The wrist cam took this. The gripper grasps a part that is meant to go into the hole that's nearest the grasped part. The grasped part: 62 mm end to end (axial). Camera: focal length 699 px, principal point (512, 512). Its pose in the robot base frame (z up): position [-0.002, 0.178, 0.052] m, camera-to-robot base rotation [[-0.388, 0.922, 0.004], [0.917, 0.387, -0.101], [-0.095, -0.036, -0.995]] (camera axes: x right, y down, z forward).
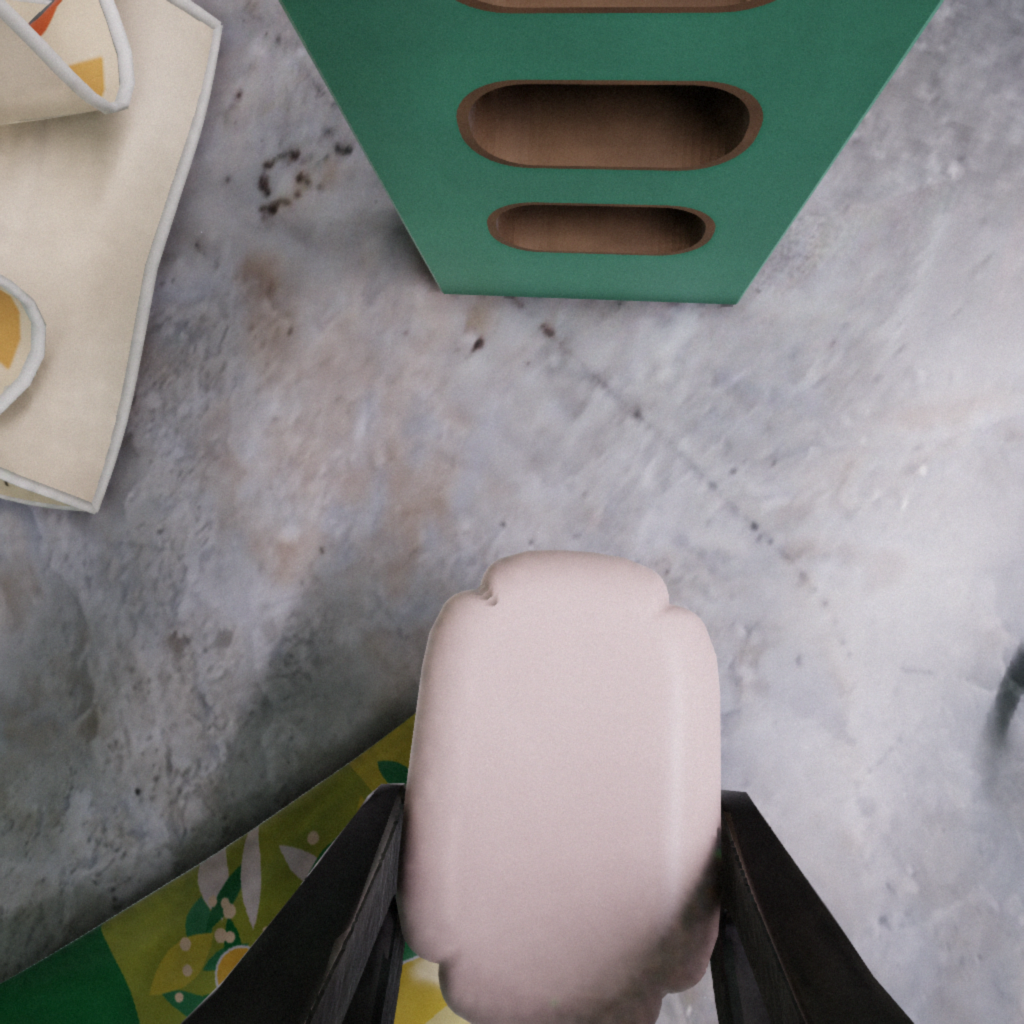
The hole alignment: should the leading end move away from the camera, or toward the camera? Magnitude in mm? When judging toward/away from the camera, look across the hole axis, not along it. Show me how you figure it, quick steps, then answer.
Leading end at (574, 555), hole at (605, 129)
Gap along the axis ≈ 65.5 mm
Pushed straight in, it lands at (603, 130)
Its miss has a component of 1.2 px away from the camera
Scale that way ≈ 3.77 px/mm
Offset = 1.2 / 3.77 = 0.3 mm
Final answer: 0.3 mm toward

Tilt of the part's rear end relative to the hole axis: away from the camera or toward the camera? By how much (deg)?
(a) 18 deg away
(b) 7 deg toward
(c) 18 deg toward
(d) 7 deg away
c

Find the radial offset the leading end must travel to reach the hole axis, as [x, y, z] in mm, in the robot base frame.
[-0.1, 0.3, 0.3]

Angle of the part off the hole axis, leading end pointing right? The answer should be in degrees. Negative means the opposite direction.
0

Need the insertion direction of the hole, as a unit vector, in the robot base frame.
[-0.95, -0.32, 0.00]

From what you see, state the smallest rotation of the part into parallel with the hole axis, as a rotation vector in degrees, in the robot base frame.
[-6, 17, 0]

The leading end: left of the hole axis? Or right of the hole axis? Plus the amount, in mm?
0.3 mm left

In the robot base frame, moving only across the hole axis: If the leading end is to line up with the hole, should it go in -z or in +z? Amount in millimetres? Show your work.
Move right ≈ 0.3 mm, along [-0.32, 0.95, 0.00]
Move away from the camera ≈ -0.3 mm, along [0.00, 0.00, -1.00]
z: 0.3 × 0.0 + -0.3 × -1.0 = 0.3 mm
Final answer: 0.3 mm +z
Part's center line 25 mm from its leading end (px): (564, 727)
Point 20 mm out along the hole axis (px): (597, 258)
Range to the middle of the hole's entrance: 12.3 cm
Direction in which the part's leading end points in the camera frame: [0.09, -0.94, 0.33]
